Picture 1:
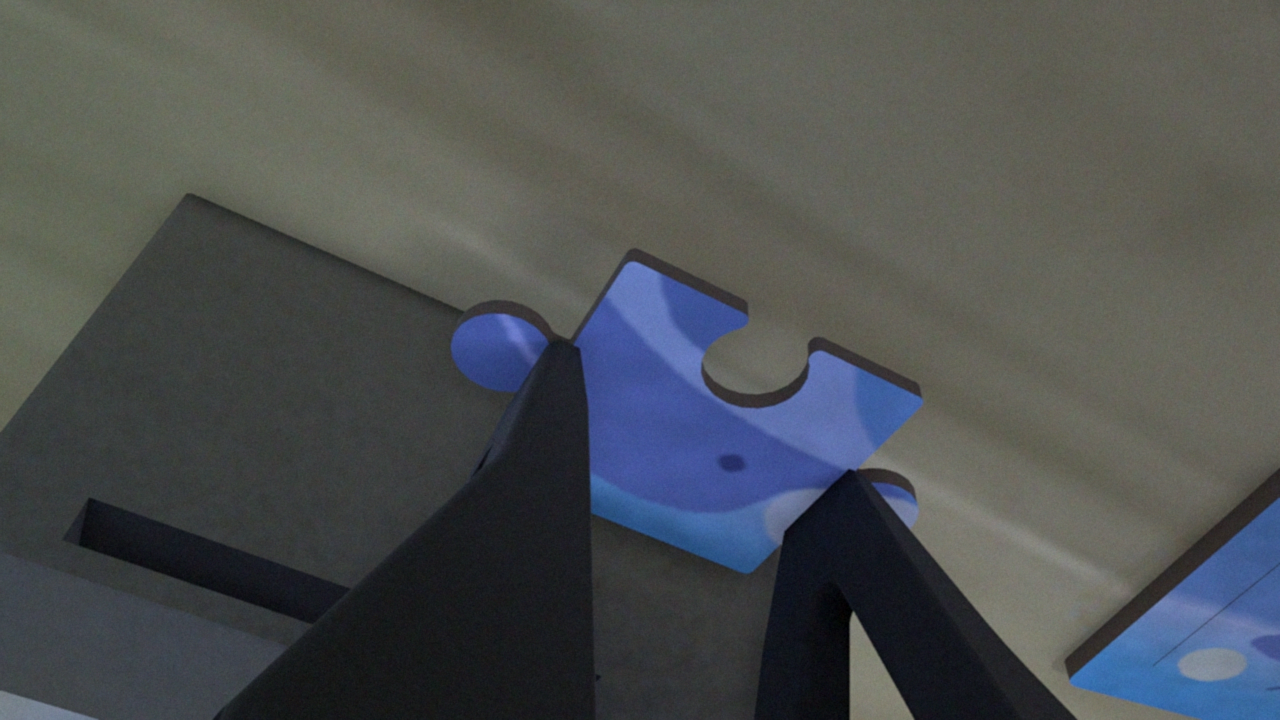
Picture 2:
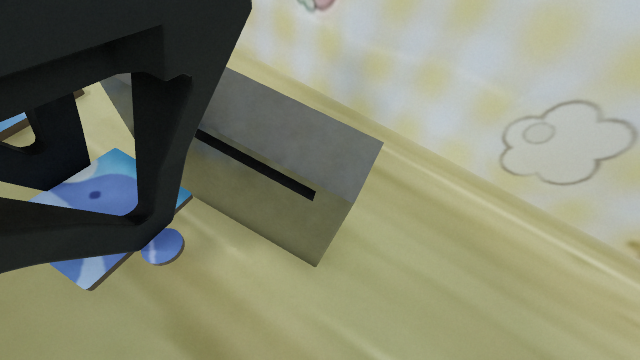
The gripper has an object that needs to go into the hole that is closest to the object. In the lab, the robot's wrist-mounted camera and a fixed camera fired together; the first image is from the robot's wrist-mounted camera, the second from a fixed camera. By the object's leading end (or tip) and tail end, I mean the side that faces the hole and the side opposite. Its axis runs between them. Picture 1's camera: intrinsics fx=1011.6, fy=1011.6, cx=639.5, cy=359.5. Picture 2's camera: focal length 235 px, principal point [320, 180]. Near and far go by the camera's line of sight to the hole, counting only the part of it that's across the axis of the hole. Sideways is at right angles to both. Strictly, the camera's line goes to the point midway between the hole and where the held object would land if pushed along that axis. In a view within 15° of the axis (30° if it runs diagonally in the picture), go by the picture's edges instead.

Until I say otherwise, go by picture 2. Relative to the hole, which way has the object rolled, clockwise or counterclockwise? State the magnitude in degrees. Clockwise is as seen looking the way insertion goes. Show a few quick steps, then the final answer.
Across its leading end, its midline runs from [117, 149] to [193, 195]
Matched to the hole, that would run from [116, 149] to [193, 195]
So it's rolled about 0°
So: 0°
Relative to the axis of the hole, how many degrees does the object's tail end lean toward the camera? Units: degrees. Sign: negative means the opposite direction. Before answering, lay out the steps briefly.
If it were straight, the object would be seen about 76° from end-on
It's seen about 77° from end-on
Its tail end leans 77 - 76 = 1° away from the camera, so its leading end points toward the camera
So: -1
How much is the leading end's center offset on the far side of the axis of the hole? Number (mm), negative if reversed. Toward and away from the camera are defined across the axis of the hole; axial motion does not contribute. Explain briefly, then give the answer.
Picture 2: leading end at [154, 171], hole at [230, 151]
Picture 1: leading end at [624, 518], hole at [354, 614]
Let g be the gap along the axis, d the offset away from picture 2's camera, and s the offset downward in picture 2
s ≈ -11.4 mm
In picture 2 it looks 26.8 mm out along the axis: 0.88 g + 0.47 d + 0.03 s = 26.8
In picture 1 it looks 25.3 mm across the axis (right is positive): 0.47 d - 0.88 s = 25.3
Solving: g = 13.5 mm, d = 32.5 mm
So: 32.5
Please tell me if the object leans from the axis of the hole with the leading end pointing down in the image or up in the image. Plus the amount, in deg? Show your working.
Leading end at [154, 171]
20 mm back along its center line: [104, 208]
If it were straight, that would be at [104, 208]
The difference has a component of 0.1 px up in the image
At about 3.27 px/mm, that's 0.1 / 3.27 = 0.0 mm
Its tail end leans asin(0.0 / 20) = 0° that way
So: 0°
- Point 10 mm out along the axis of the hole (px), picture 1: [379, 572]
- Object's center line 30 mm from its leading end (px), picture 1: [740, 378]
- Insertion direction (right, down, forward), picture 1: [-0.46, 0.64, 0.61]
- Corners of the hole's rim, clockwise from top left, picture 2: [152, 104], [315, 191], [312, 201], [158, 118]
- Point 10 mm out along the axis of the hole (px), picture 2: [210, 169]
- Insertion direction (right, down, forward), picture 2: [0.44, -0.67, 0.60]
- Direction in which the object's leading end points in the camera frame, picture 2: [0.46, -0.67, 0.58]
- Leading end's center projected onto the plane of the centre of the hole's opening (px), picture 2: [180, 151]
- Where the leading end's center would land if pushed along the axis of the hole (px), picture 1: [583, 568]
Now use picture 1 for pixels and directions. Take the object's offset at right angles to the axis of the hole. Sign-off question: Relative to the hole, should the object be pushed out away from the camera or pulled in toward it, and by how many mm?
In toward the camera, 27.2 mm
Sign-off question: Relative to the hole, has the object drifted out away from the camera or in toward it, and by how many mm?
Out away from the camera, 27.2 mm
